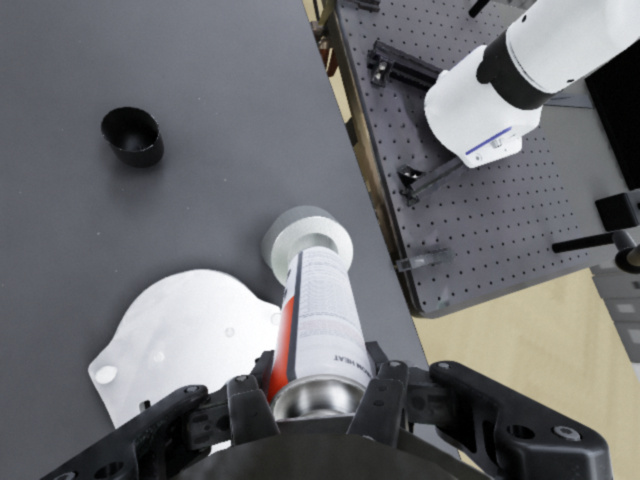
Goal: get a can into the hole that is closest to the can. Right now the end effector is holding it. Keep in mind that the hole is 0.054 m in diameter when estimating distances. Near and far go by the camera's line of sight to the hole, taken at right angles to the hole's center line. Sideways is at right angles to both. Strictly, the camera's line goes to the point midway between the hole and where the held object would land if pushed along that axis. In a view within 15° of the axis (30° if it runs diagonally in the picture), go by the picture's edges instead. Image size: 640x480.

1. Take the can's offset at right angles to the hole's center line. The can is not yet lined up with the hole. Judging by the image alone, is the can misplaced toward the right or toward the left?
Toward the left

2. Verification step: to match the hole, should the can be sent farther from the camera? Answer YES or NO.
YES

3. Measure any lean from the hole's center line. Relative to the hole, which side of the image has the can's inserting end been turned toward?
Right
